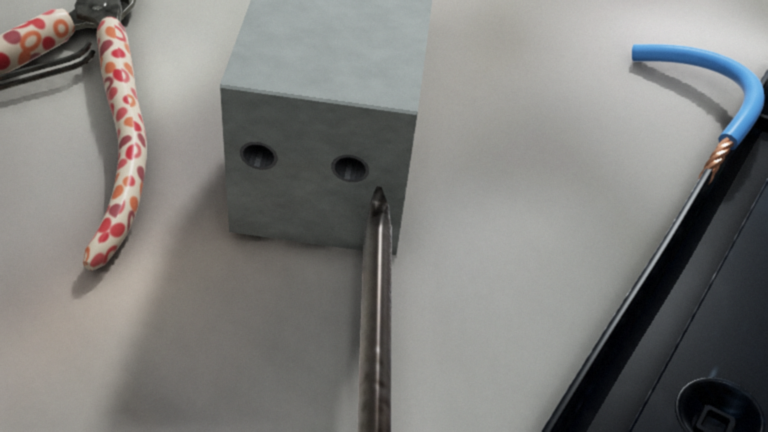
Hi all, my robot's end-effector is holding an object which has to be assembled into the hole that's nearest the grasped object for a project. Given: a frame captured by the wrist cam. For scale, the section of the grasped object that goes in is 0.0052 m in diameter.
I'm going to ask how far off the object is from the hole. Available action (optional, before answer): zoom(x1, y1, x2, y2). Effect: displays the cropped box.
zoom(300, 140, 470, 310)
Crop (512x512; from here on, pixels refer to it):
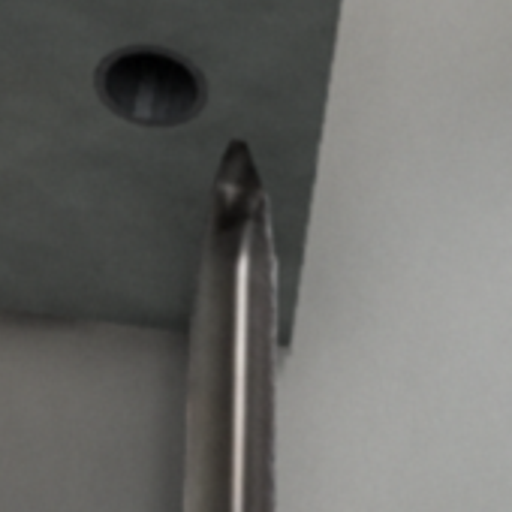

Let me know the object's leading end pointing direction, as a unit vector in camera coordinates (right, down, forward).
[0.01, -0.69, 0.73]

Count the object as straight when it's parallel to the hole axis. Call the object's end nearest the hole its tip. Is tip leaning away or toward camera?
away

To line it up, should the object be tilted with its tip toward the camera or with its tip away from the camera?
Tilt it 4.7° with its tip toward the camera.

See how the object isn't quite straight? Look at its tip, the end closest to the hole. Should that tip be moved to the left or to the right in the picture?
Right

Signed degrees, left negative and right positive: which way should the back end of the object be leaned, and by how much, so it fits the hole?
-5.3°

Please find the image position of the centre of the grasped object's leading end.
(237, 146)

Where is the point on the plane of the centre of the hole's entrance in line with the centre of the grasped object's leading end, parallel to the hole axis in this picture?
(242, 113)

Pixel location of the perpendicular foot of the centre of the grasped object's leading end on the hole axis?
(144, 119)

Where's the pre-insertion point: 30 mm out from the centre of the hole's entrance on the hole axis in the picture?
(80, 447)

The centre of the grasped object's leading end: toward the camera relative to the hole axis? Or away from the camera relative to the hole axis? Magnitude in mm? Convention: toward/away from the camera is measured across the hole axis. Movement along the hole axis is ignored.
Away, 1 mm

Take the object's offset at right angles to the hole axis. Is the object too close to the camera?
No.

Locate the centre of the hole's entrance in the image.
(151, 86)

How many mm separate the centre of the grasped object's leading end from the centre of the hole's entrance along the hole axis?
3 mm
